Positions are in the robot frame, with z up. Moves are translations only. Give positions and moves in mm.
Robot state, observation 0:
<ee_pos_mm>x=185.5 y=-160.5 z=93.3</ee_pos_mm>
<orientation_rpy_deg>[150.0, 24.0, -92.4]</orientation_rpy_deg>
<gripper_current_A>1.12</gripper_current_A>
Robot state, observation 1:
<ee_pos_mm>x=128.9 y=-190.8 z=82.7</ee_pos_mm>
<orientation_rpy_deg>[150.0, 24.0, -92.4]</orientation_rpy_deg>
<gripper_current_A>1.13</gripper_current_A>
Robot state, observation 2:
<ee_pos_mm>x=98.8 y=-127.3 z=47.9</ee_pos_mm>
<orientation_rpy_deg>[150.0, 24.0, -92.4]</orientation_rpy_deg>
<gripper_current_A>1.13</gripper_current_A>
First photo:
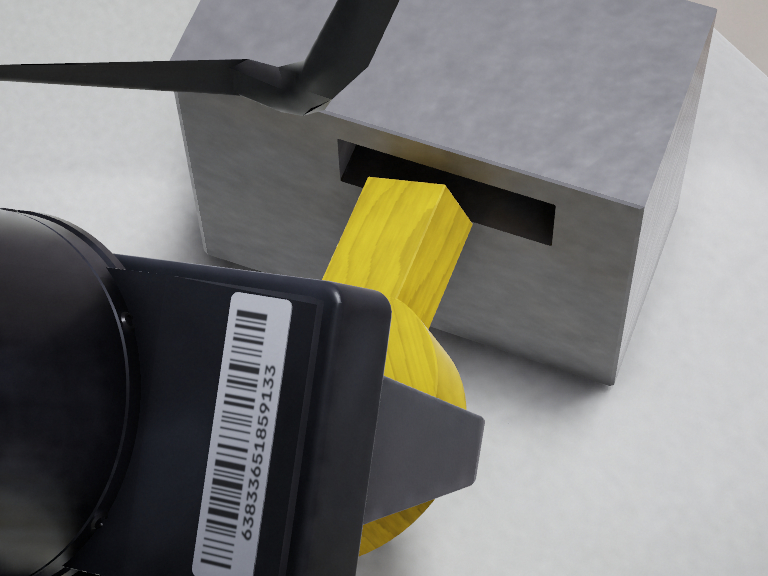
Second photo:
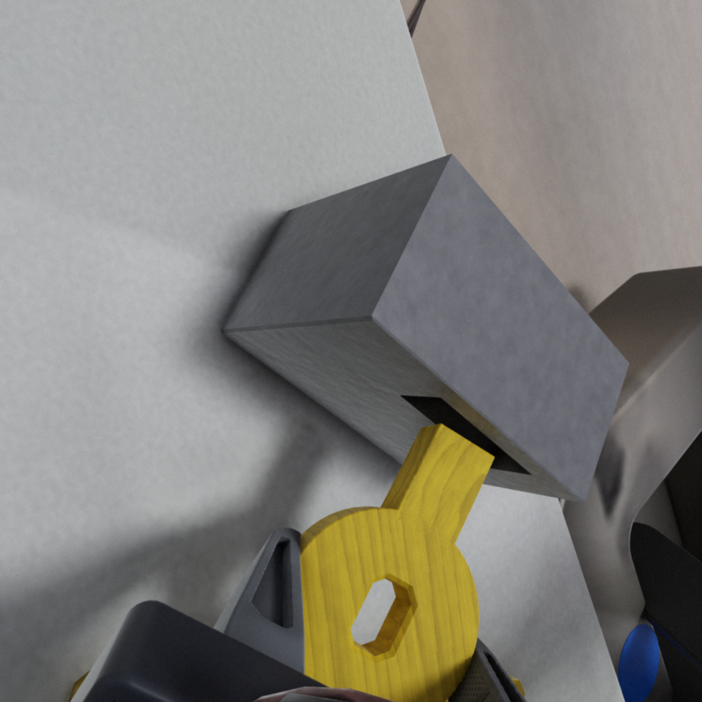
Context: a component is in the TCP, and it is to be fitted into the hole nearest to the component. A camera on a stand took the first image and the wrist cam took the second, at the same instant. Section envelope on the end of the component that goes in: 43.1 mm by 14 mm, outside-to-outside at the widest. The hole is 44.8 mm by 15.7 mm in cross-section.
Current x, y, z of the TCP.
x=98.8 y=-127.3 z=47.9
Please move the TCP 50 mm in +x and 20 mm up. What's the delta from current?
x=50.0 y=0.0 z=20.0
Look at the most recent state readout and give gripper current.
1.13 A
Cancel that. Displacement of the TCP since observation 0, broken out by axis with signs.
x=-86.7 y=33.2 z=-45.4
